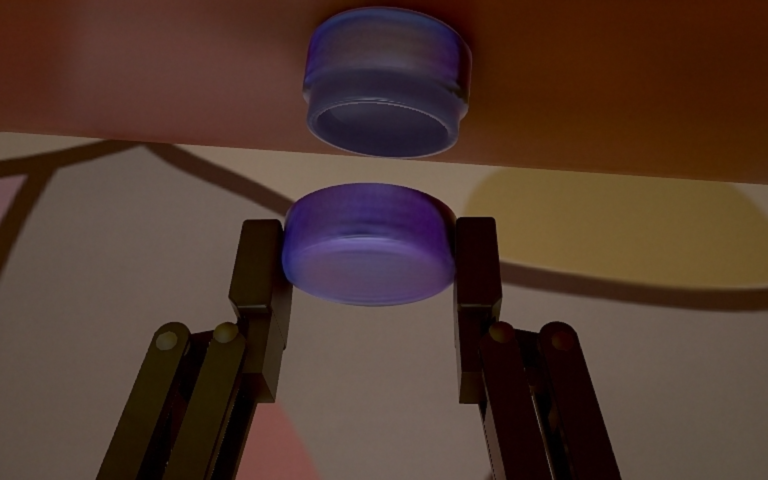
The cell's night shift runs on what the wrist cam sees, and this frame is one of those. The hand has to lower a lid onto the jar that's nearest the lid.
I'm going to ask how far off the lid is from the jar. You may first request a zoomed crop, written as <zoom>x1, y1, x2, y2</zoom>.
<zoom>240, 20, 560, 340</zoom>
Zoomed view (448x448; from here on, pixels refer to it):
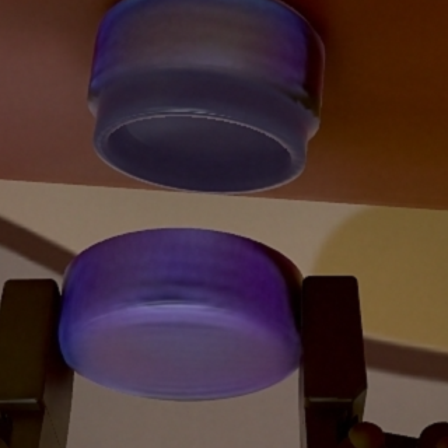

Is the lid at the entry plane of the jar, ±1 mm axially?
No

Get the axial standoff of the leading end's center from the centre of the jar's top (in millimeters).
19.4

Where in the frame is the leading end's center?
[184, 291]

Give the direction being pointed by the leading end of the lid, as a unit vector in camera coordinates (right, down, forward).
[0.02, -0.89, 0.46]

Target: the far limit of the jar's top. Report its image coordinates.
[194, 192]

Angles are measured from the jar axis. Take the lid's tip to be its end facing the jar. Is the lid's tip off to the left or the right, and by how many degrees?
The left, 4°

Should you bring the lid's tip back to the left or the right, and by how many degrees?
The right, 4°

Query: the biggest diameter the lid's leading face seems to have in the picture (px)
242

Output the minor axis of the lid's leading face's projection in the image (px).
115

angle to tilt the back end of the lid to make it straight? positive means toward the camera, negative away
-14°

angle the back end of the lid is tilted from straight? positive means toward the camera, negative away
+14°

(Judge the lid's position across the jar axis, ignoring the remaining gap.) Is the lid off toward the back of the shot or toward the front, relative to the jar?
Toward the back

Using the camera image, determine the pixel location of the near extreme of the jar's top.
[203, 112]

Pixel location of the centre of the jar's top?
[198, 157]
